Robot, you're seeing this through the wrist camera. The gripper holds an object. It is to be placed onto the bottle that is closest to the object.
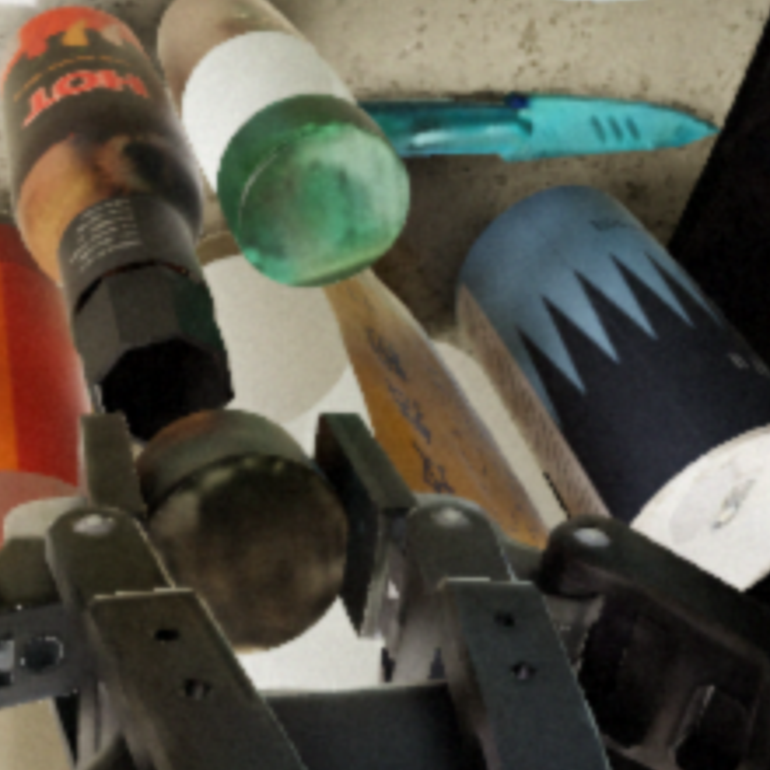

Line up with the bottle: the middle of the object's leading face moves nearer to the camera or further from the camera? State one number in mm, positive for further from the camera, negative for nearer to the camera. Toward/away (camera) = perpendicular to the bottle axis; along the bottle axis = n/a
-6
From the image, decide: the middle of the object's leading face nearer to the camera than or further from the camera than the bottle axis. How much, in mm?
further, 6 mm
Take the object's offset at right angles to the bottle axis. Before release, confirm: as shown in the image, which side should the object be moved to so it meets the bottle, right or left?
Left
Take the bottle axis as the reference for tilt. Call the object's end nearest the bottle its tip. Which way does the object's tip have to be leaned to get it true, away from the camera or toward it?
Toward
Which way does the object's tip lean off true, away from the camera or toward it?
Away
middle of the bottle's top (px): (162, 391)
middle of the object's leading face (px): (219, 502)
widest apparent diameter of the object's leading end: 196 px
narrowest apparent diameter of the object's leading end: 179 px
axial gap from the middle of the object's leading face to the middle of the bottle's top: 25 mm
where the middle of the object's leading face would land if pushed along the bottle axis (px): (192, 406)
